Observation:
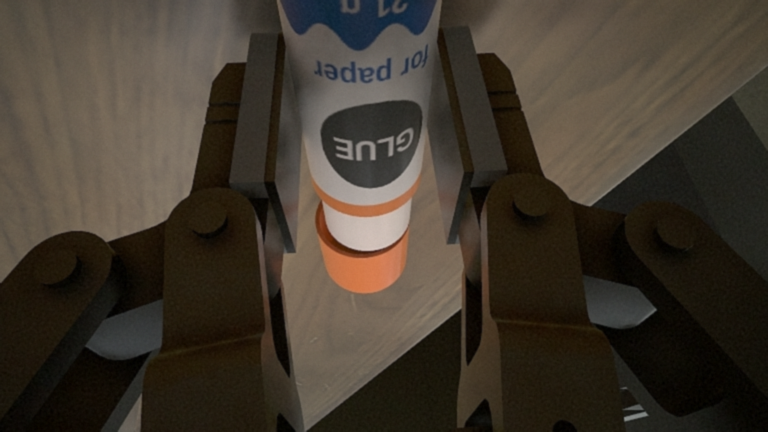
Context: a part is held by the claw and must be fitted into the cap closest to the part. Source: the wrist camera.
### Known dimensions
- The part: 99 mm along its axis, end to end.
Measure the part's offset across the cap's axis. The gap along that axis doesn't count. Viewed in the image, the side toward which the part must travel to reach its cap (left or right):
Left
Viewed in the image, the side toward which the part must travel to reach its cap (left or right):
Left
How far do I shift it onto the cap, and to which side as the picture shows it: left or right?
1.6 mm to the left
